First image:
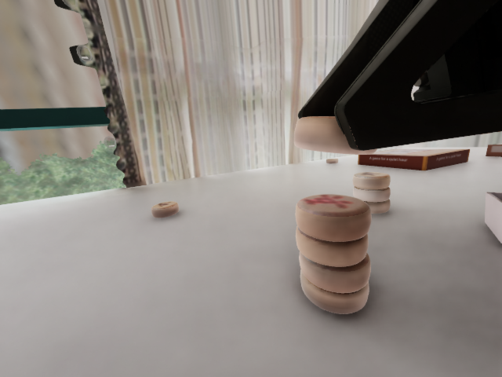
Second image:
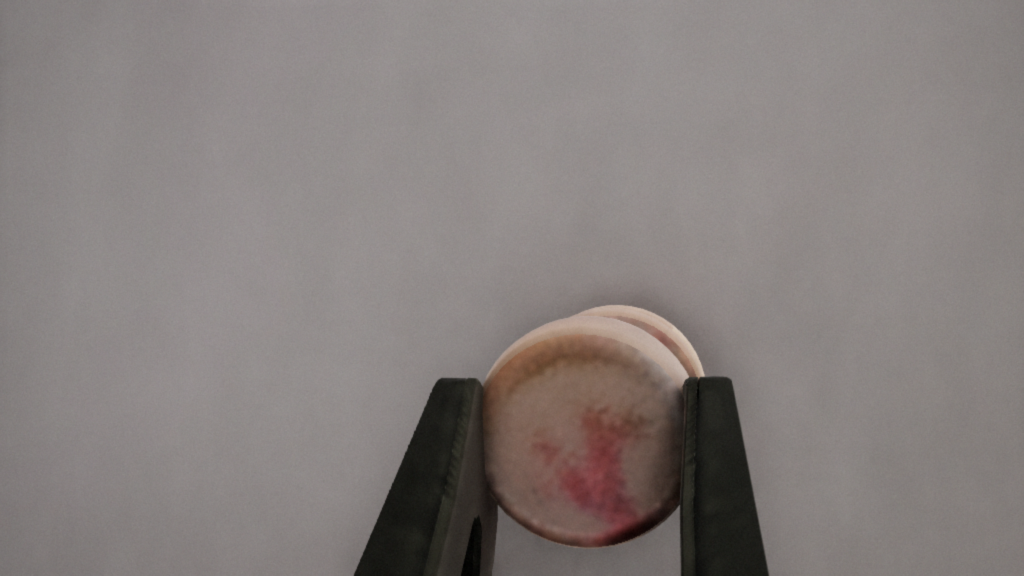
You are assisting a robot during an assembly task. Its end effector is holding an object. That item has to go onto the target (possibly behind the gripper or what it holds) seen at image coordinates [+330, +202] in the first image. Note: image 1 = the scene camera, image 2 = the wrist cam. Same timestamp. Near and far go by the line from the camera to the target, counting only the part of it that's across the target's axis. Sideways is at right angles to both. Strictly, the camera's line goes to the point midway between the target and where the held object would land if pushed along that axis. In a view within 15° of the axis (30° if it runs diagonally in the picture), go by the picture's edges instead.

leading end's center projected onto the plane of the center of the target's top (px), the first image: (330, 204)
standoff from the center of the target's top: 20 mm
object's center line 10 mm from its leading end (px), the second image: (582, 443)
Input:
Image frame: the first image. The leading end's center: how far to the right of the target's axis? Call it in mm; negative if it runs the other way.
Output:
0
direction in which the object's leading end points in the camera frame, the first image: [-0.06, 0.95, 0.30]
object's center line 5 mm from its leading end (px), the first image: (334, 135)
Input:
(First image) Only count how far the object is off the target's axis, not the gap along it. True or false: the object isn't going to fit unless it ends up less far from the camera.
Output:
False
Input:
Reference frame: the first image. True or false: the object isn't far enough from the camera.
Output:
True
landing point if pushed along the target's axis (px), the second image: (596, 399)
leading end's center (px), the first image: (331, 150)
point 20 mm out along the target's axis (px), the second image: (607, 427)
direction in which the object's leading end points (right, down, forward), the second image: [0.17, -0.17, 0.97]
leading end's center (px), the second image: (591, 418)
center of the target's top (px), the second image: (610, 406)
